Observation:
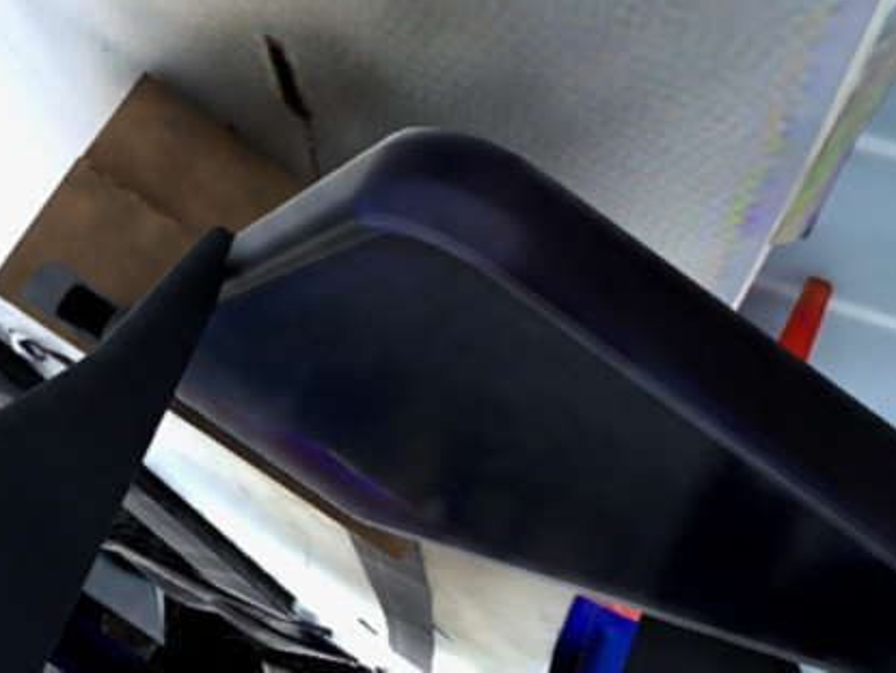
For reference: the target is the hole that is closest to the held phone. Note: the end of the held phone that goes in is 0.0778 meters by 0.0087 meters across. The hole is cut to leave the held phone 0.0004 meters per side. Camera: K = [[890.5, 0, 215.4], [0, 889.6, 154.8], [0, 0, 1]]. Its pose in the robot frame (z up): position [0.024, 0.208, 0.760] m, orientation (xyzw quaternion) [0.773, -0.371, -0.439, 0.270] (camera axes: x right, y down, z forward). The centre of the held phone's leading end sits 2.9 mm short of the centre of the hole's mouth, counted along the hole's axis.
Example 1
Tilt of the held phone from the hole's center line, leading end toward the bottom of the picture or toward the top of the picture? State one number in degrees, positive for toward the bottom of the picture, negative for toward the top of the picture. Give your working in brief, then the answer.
Leading end at [238, 417]
50 mm back along its center line: [312, 422]
If it were straight, that would be at [288, 479]
The difference has a component of 54.4 px toward the top of the picture
At about 5.54 px/mm, that's 54.4 / 5.54 = 9.8 mm
Its rear end leans asin(9.8 / 50) = 11° that way, so its leading end points toward the bottom of the picture
Answer: 11
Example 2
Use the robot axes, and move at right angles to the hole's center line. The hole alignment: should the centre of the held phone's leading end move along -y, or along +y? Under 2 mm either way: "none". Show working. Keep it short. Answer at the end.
Move right ≈ -9.0 mm, along [0.19, -0.82, -0.54]
Move toward the bottom of the picture ≈ -6.7 mm, along [-0.28, -0.57, 0.77]
y: -9.0 × -0.82 + -6.7 × -0.57 = 11.2 mm
Answer: +y
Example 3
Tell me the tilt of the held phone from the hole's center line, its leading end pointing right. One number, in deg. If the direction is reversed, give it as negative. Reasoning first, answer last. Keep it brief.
Leading end at [238, 417]
50 mm back along its center line: [312, 422]
If it were straight, that would be at [288, 479]
The difference has a component of 25.7 px right
At about 5.29 px/mm, that's 25.7 / 5.29 = 4.9 mm
Its rear end leans asin(4.9 / 50) = 6° that way, so its leading end points left
Answer: -6
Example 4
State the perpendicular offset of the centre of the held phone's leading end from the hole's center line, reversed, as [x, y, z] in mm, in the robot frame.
[0.1, 11.2, -0.3]
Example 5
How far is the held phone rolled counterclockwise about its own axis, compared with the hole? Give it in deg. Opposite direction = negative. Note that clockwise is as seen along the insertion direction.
-1
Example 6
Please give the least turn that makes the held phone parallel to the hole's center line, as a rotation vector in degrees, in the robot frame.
[1, -13, -2]
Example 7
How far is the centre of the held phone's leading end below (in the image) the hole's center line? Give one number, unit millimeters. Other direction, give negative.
6.7
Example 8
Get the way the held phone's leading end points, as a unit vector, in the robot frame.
[-0.99, -0.03, -0.13]
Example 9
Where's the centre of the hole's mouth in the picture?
[199, 388]
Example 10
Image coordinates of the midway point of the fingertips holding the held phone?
[458, 420]
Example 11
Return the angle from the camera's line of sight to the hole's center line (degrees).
14
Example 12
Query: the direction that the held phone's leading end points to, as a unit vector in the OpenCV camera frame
[-0.25, 0.26, 0.93]
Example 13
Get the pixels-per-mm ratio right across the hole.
4.1
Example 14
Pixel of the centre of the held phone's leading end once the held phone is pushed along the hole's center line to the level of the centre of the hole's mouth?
[236, 414]
